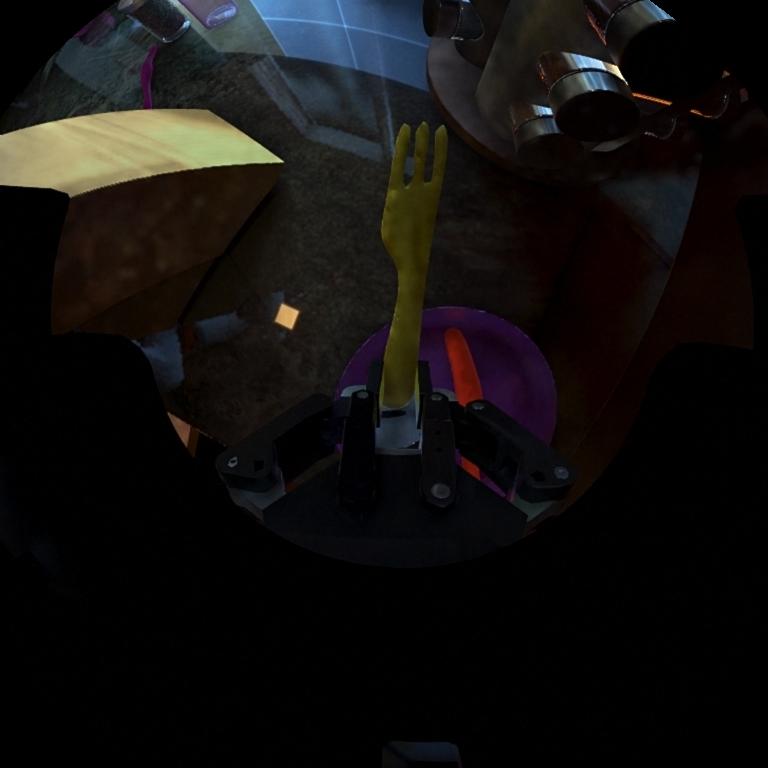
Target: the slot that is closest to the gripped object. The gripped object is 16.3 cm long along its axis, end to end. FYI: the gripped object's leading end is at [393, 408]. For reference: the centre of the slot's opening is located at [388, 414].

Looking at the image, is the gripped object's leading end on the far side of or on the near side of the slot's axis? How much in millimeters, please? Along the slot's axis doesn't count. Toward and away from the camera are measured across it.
0 mm
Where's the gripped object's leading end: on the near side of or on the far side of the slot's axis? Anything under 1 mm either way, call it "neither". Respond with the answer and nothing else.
neither
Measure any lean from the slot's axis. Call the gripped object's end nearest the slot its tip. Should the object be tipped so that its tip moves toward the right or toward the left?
Its tip should move toward the right.
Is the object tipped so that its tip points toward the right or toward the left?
Its tip points toward the left.
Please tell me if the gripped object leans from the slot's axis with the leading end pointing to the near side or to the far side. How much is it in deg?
1 deg to the far side
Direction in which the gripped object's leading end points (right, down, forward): [-0.05, 0.71, 0.71]
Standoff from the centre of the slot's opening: 6 mm
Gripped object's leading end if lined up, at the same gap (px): [388, 408]
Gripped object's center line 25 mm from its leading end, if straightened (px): [392, 380]
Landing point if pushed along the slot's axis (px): [394, 414]
